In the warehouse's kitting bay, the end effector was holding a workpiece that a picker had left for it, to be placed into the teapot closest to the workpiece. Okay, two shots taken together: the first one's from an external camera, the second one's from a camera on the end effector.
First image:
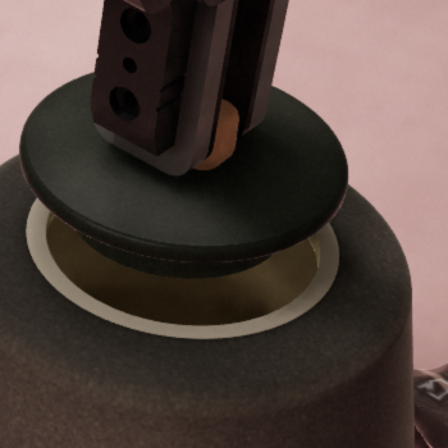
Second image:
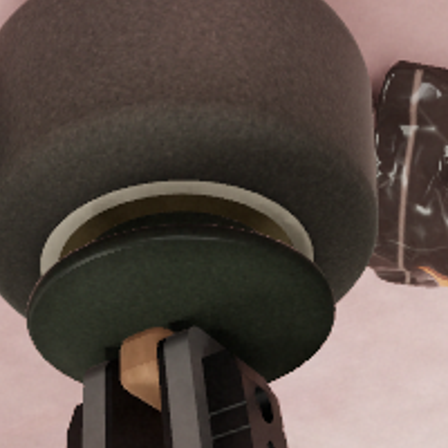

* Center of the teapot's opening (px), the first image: [183, 238]
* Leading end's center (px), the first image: [178, 210]
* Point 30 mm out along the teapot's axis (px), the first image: [200, 103]
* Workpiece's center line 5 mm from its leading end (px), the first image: [180, 188]
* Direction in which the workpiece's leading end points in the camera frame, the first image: [-0.10, 0.80, 0.59]
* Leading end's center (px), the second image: [177, 276]
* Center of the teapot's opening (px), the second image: [176, 273]
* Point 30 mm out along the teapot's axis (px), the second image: [182, 402]
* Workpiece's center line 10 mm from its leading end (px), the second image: [179, 317]
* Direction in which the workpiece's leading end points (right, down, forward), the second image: [-0.01, -0.76, 0.64]
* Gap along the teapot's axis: 3.6 mm
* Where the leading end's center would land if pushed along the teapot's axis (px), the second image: [176, 262]
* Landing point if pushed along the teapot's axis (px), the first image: [176, 226]
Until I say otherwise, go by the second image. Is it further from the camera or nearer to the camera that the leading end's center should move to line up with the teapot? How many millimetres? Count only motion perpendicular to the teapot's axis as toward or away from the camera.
Further, 4.0 mm
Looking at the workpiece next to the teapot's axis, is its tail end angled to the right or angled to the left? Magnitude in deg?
0 degrees
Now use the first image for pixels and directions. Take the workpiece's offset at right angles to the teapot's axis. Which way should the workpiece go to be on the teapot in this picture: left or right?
right
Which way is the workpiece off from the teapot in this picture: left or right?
left
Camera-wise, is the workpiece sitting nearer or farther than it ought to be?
farther
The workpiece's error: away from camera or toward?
Away from the camera.
